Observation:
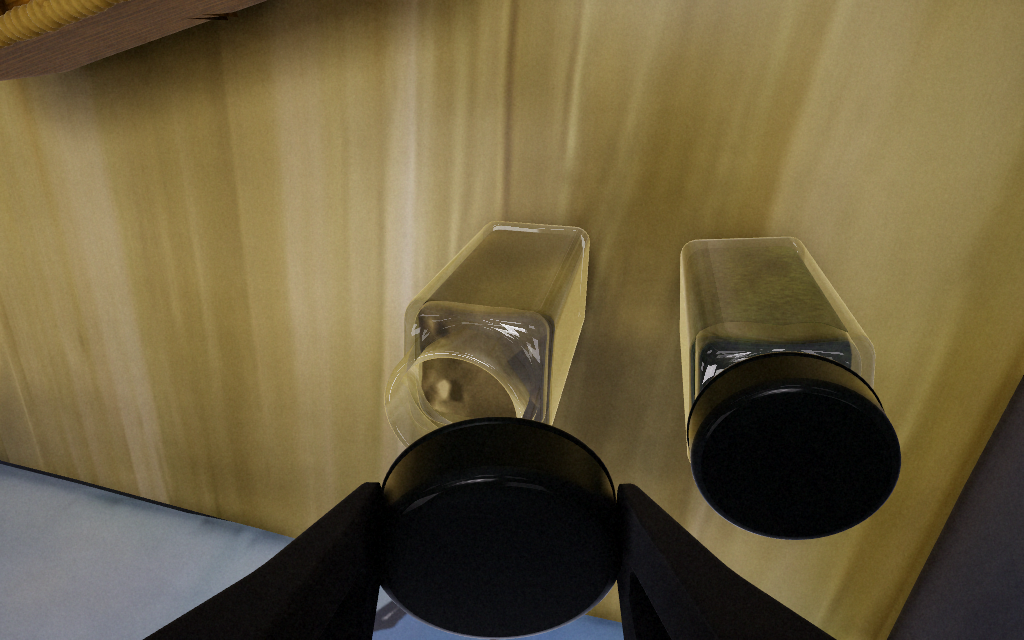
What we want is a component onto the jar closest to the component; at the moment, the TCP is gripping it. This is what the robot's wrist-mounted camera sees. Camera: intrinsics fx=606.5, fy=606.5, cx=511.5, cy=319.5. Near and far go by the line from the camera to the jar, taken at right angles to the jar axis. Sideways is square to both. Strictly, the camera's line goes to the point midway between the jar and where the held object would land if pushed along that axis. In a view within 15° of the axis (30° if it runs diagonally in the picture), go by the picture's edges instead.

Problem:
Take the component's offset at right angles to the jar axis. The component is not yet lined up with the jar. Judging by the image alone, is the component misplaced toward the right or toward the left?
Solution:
Toward the right
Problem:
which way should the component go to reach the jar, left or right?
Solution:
left
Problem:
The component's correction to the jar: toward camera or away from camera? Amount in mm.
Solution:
Away from camera, 12.5 mm.
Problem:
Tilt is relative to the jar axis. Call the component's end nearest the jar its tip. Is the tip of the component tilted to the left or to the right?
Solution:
The tip is tilted to the left.
